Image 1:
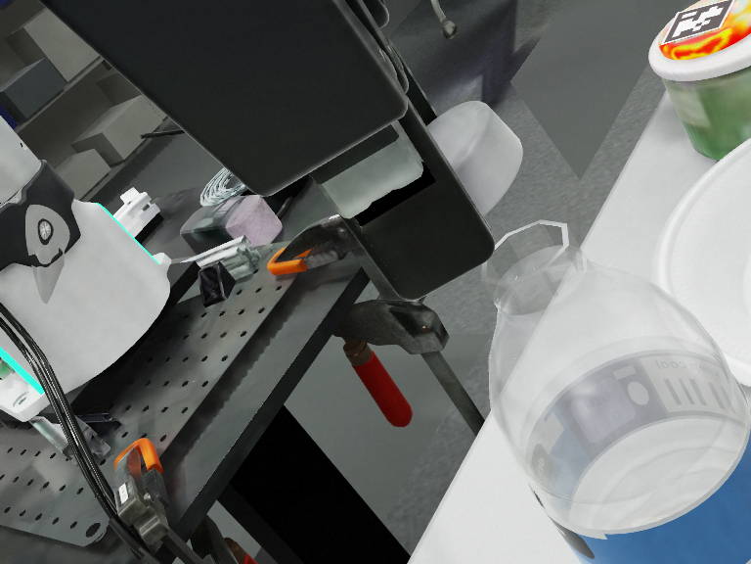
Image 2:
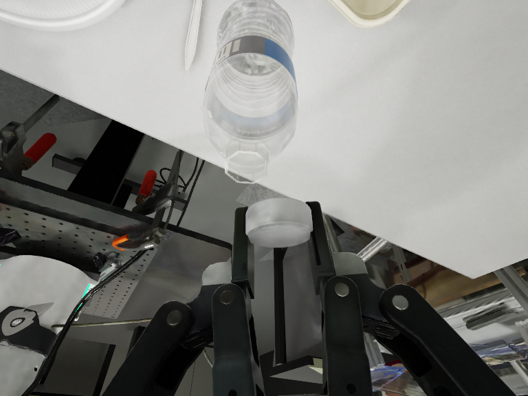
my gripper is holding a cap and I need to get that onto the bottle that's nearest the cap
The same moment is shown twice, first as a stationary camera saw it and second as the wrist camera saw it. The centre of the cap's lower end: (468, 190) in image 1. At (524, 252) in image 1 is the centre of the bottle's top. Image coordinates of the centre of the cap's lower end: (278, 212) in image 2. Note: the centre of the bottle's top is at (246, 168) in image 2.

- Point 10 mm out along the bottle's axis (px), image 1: (505, 220)
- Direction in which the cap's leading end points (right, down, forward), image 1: [0.69, 0.60, 0.41]
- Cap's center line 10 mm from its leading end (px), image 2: (279, 232)
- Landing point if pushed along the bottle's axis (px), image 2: (276, 169)
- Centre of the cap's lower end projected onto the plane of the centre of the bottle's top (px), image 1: (528, 290)
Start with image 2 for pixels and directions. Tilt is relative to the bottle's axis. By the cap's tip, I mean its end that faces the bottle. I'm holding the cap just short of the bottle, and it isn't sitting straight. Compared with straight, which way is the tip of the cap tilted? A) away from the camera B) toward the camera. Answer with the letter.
B
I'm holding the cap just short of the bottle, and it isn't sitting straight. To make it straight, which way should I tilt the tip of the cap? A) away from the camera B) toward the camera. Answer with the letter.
A
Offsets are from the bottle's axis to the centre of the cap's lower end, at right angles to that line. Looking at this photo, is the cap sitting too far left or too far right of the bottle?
It's sitting too far right.
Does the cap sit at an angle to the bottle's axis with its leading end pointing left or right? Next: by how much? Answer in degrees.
2 deg left
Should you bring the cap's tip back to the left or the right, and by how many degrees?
The right, 2°
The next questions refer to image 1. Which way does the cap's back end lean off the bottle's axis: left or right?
Left
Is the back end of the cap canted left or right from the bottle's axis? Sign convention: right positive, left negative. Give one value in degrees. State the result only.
-13
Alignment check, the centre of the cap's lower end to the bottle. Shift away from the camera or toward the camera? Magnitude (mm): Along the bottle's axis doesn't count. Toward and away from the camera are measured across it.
15.3 mm away
